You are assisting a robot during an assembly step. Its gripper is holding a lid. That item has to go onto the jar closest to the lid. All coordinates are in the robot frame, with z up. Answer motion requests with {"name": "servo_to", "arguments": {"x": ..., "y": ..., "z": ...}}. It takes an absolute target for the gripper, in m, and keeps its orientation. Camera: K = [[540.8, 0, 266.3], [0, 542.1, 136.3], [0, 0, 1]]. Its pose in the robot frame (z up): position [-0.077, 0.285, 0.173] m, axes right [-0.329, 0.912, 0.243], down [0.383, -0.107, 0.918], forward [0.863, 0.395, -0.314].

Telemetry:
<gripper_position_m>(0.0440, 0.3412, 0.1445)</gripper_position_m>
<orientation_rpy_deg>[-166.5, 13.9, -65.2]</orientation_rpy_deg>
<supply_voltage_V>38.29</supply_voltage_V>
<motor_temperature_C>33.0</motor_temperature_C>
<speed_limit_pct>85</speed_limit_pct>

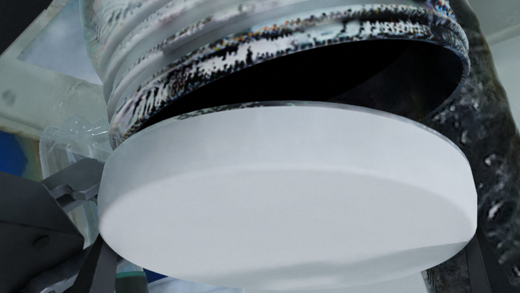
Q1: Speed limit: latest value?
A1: 85%

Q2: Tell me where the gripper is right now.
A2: (0.0440, 0.3412, 0.1445)

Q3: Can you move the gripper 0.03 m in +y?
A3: {"name": "servo_to", "arguments": {"x": 0.0440, "y": 0.3712, "z": 0.1445}}
